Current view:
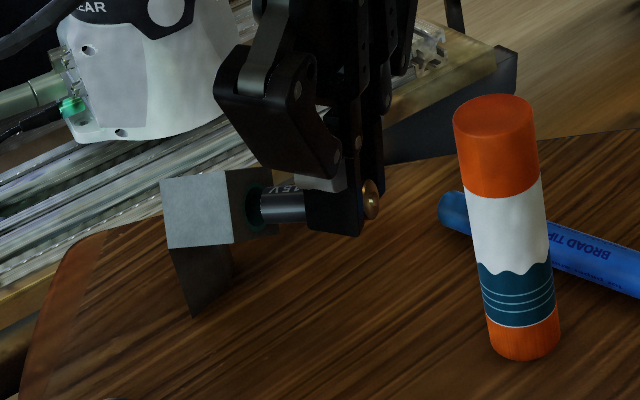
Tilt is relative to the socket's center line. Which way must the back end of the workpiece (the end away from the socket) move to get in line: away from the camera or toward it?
Toward it
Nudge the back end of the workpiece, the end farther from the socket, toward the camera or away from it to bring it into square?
Toward the camera
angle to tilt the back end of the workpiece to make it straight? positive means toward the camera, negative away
+9°
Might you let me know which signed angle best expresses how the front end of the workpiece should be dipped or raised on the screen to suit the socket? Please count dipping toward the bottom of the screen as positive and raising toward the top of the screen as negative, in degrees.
+2°
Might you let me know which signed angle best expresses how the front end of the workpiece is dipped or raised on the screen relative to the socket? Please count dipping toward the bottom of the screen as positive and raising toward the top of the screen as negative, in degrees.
-2°
